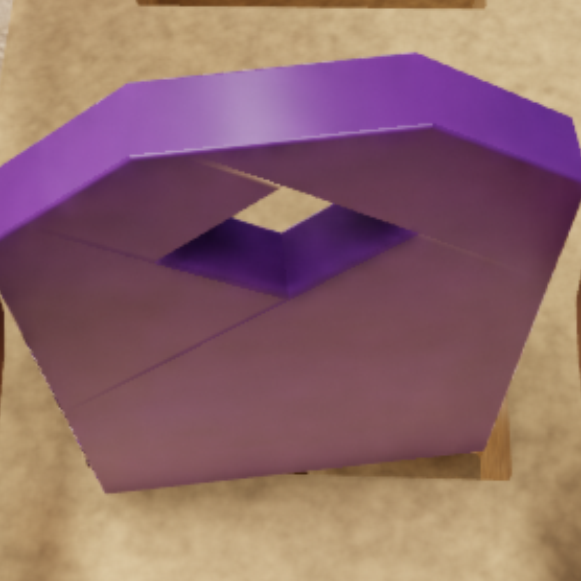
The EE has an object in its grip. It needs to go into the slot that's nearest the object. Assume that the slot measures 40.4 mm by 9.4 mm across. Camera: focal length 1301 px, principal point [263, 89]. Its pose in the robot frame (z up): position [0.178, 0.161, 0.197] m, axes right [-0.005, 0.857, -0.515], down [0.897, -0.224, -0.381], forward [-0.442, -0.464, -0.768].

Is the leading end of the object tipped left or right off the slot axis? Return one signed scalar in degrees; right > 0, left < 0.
-1
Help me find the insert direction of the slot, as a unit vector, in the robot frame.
[0.08, -0.48, -0.88]
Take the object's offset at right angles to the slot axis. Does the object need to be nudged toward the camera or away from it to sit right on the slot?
Away from it
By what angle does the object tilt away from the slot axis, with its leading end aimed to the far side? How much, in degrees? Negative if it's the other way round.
-1
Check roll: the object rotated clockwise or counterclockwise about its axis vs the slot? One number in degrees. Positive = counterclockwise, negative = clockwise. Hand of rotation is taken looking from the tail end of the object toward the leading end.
+8
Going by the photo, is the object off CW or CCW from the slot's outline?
It's off 8° CCW.
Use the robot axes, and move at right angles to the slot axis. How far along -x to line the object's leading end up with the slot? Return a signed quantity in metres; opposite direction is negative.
+0.0025
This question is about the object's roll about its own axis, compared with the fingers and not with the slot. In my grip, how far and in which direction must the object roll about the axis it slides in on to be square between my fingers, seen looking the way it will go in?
7° clockwise
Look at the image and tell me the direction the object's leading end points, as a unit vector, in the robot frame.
[0.09, -0.48, -0.87]
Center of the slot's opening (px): [298, 424]
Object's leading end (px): [292, 447]
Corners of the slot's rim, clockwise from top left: [95, 371], [507, 382], [512, 481], [85, 467]
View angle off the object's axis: 16°
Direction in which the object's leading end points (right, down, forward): [0.03, 0.52, 0.85]
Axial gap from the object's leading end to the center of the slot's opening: 0.0014 m
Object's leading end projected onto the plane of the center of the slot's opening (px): [292, 451]
